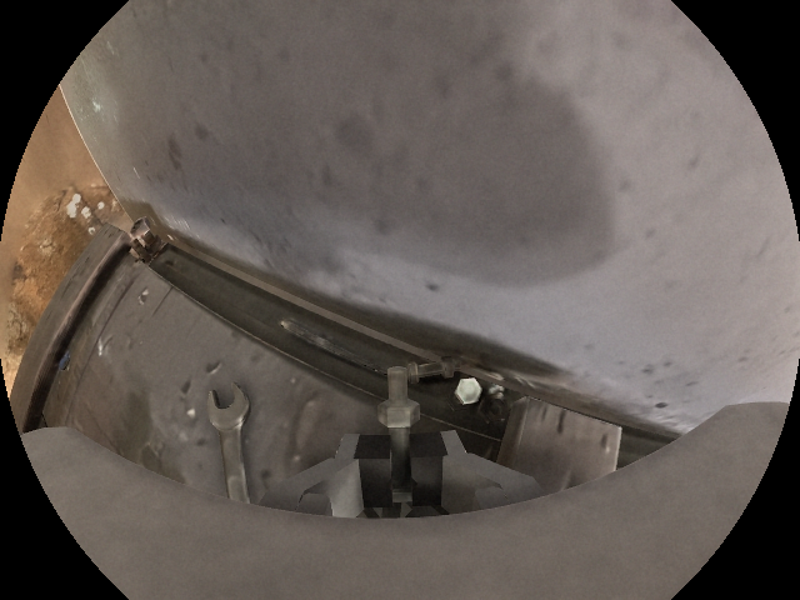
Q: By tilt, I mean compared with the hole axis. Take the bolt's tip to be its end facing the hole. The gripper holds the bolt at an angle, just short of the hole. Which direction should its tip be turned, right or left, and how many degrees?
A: Left, 6 degrees
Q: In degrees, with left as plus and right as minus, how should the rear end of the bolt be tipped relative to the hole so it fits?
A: -6°
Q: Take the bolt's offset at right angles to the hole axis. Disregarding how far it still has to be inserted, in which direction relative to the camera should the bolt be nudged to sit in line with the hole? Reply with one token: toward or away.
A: toward
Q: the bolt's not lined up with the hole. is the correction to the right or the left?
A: to the left
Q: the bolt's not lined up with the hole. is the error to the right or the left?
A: to the right
